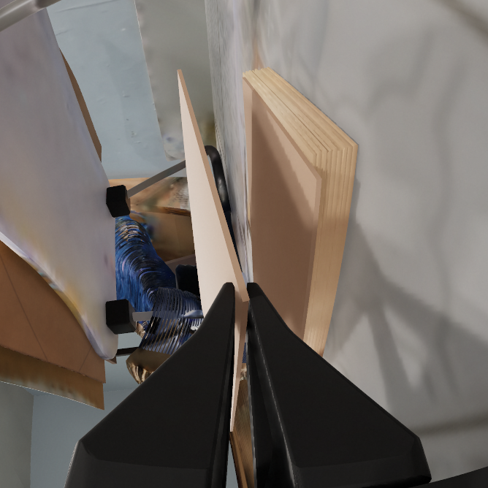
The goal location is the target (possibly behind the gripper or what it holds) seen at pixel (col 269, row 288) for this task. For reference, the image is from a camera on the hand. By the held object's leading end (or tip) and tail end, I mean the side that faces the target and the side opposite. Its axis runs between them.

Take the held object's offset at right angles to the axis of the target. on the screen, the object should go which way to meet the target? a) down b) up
b

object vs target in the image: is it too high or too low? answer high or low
low

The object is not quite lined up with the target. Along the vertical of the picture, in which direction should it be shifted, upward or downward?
Upward

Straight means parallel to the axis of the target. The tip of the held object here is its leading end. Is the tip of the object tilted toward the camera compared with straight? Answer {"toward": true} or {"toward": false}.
{"toward": false}

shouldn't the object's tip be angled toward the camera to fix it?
yes

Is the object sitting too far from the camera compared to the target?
No

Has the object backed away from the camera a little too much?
No

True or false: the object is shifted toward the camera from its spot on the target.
True
